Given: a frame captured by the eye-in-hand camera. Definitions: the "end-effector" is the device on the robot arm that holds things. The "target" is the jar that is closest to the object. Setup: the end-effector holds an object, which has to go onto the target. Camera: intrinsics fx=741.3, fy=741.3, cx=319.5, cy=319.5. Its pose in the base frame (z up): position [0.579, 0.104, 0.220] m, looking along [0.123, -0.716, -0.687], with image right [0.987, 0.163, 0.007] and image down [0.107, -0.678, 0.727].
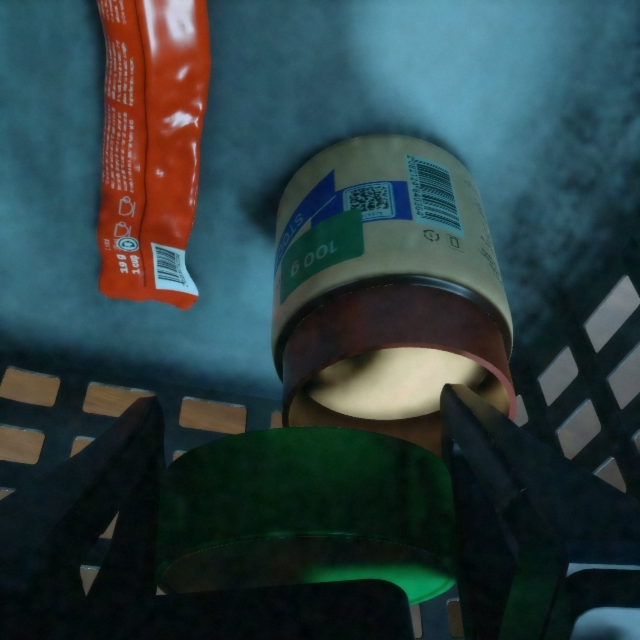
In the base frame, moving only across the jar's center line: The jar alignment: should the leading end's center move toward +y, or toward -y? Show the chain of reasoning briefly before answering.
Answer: Move to the right ≈ 22.8 mm, along [0.98, 0.22, 0.00]
Move further from the camera ≈ 4.3 mm, along [0.22, -0.98, 0.00]
y: 22.8 × 0.22 + 4.3 × -0.98 = 0.8 mm
So: +y
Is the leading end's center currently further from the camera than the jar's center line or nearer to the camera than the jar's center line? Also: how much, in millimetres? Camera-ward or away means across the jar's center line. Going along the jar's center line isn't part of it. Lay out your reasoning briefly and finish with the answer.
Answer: Leading end at x=306, y=489, jar at x=398, y=420
Gap along the axis ≈ 21.5 mm
Pushed straight on, it lands at x=307, y=413
Its miss has a component of 10.1 px nearer to the camera
Scale that way ≈ 2.35 px/mm
Offset = 10.1 / 2.35 = 4.3 mm
So: Nearer, 4.3 mm
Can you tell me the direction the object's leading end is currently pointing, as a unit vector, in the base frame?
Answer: [-0.04, 0.15, -0.99]
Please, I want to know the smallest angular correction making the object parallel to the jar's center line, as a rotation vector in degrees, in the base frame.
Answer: [-9, -2, 0]
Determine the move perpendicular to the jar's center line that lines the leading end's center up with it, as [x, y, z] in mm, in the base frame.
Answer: [23.2, 0.9, 0.0]
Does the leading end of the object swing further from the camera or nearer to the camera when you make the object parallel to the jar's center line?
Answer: Further
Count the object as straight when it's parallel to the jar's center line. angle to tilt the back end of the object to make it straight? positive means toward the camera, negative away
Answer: +9°
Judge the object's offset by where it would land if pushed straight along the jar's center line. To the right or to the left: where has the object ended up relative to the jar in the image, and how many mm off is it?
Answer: To the left, 22.8 mm
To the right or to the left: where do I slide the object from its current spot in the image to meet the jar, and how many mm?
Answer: To the right, 22.8 mm
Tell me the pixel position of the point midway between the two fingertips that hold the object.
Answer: x=306, y=411
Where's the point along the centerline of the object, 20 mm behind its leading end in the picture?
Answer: x=307, y=578
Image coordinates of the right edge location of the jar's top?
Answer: x=517, y=415
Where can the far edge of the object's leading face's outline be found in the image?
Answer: x=315, y=536
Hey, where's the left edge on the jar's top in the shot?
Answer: x=281, y=424
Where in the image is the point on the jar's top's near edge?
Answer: x=400, y=341
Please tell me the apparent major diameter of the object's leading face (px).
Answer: 290 px
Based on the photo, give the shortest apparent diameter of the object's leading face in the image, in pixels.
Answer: 110 px
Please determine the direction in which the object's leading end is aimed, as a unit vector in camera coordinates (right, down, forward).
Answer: [-0.02, -0.82, 0.57]
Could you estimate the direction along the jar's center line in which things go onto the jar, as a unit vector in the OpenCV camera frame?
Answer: [-0.01, -0.73, 0.69]
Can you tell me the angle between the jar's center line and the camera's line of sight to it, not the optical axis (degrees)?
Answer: 55°
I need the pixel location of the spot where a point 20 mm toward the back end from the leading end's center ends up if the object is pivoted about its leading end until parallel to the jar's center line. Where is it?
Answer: x=306, y=573
